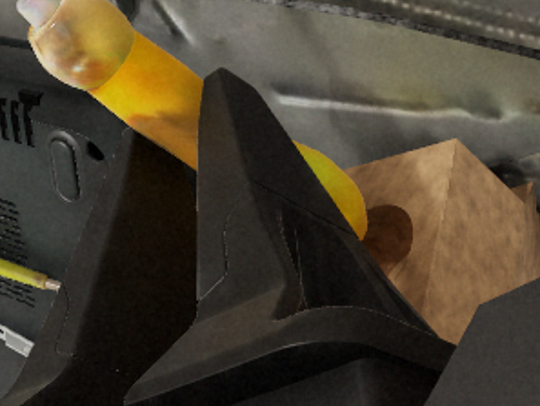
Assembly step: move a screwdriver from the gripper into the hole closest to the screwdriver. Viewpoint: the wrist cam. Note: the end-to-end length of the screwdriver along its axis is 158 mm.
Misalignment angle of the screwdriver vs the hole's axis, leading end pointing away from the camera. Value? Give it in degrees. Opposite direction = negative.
0
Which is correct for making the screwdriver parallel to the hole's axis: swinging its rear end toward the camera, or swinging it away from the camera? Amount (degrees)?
0°
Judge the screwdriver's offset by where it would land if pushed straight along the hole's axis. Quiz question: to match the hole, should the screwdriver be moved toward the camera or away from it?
Toward it
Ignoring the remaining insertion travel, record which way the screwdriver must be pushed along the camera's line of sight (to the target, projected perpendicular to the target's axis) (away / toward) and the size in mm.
Toward, 6.8 mm
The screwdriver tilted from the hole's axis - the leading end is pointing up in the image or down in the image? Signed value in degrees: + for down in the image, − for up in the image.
1
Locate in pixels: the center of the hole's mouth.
[368, 250]
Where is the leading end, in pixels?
[346, 234]
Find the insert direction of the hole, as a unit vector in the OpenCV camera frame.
[0.73, 0.58, 0.35]
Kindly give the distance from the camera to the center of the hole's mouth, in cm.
18.1 cm
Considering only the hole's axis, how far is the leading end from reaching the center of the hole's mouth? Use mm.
2.0 mm
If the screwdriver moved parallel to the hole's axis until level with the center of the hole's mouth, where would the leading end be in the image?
[352, 238]
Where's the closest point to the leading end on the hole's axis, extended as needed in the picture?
[362, 246]
